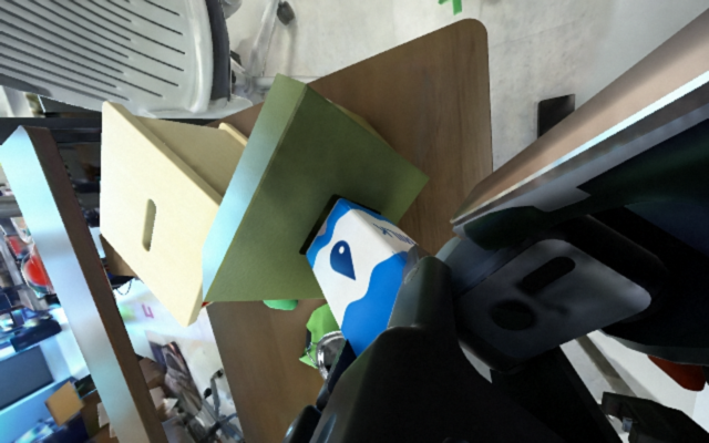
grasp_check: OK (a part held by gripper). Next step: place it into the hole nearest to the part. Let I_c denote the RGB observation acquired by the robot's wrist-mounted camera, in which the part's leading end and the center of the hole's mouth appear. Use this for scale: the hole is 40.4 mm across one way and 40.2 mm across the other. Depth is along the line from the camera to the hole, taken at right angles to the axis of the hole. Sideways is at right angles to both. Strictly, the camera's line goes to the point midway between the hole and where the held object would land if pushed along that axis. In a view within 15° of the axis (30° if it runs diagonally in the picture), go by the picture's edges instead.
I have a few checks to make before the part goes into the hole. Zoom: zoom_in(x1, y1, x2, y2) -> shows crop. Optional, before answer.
zoom_in(230, 150, 430, 350)
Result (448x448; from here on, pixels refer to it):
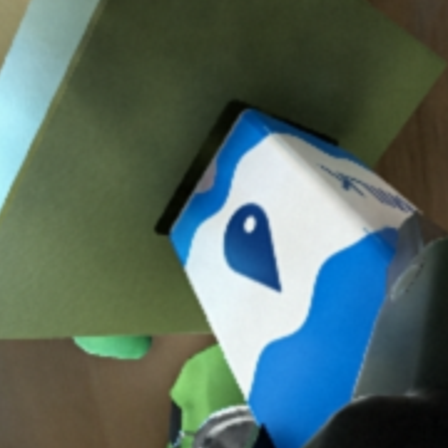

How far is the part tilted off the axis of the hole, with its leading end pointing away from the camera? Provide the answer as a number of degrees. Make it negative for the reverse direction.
5

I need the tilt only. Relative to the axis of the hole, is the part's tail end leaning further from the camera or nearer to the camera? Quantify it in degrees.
Nearer, 5°

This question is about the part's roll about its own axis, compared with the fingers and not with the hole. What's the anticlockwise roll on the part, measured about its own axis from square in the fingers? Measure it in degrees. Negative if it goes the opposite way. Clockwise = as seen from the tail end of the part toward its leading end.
2

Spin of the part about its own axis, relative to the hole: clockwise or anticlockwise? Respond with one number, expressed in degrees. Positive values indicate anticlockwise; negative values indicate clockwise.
-1

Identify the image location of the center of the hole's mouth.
(251, 184)

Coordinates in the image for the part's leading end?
(260, 190)

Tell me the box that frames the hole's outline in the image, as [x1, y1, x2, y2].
[149, 96, 341, 249]

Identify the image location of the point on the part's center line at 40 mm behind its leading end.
(346, 298)

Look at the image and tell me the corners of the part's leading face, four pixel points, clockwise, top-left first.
(240, 105), (345, 151), (275, 256), (164, 234)

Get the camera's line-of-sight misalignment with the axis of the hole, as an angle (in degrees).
48°

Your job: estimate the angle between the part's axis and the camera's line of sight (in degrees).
44°

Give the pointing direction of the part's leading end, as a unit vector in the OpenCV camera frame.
[-0.46, -0.50, 0.73]

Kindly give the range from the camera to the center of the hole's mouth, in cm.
12.9 cm

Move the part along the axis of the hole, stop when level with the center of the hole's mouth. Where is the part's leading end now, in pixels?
(256, 185)

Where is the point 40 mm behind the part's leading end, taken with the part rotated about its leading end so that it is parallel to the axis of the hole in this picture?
(349, 305)

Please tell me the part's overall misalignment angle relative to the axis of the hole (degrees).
5°
